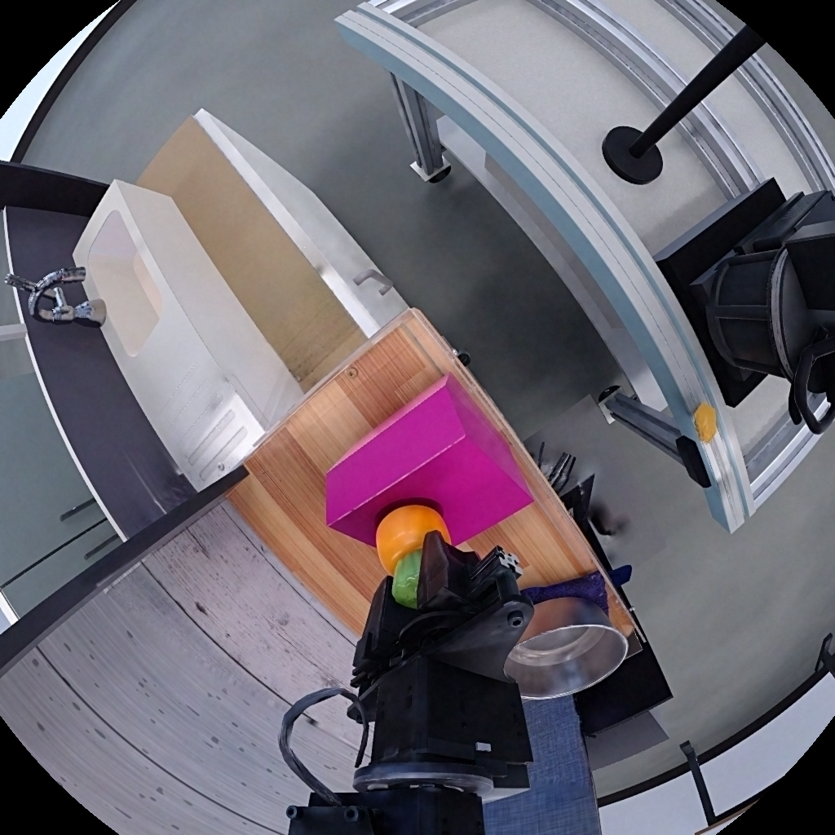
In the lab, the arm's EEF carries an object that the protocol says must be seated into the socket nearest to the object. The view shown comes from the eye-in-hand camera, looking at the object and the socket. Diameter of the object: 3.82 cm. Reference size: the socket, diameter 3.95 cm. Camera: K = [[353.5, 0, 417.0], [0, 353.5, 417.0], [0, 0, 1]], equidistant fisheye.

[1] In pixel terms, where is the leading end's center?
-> (410, 530)
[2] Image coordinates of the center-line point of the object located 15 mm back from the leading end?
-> (415, 550)
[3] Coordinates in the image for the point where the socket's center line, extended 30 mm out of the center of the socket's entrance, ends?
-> (418, 567)
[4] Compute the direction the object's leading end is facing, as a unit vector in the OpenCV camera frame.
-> [-0.20, -0.42, 0.89]
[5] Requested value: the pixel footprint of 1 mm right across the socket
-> 1.8
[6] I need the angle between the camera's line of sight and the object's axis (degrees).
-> 44
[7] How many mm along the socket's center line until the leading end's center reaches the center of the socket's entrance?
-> 7 mm
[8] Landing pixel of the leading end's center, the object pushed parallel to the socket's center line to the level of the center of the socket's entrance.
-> (407, 519)
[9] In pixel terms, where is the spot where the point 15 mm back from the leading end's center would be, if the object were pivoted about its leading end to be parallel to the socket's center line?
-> (414, 554)
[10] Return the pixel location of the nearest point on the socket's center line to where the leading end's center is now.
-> (411, 530)
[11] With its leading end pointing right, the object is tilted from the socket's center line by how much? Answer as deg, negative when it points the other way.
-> -3
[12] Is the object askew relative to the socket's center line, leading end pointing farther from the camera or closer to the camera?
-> farther
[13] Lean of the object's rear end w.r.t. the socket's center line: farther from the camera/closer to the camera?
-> closer
